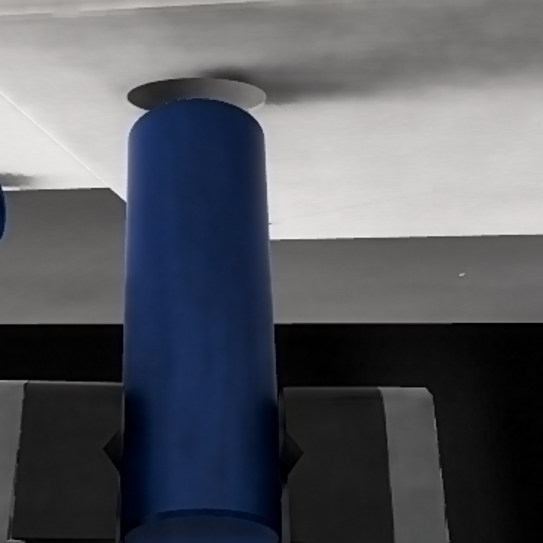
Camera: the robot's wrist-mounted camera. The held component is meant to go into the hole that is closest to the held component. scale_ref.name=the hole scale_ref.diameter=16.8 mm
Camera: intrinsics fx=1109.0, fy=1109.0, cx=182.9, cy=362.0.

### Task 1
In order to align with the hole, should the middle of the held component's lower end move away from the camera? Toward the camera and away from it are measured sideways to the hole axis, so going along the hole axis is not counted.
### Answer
Yes
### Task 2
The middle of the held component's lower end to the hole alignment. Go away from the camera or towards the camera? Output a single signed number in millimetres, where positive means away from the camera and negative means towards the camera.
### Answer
4.8
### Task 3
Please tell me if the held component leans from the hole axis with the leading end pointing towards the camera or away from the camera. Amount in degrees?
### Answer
Away, 25°
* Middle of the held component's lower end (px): [196, 140]
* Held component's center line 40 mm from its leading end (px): [200, 455]
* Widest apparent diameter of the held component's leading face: 137 px
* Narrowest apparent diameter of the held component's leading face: 86 px
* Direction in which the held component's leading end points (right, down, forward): [-0.01, -0.89, 0.45]
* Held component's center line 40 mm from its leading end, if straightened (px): [195, 480]
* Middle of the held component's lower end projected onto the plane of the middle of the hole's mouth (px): [196, 87]
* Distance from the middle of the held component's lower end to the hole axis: 4.8 mm
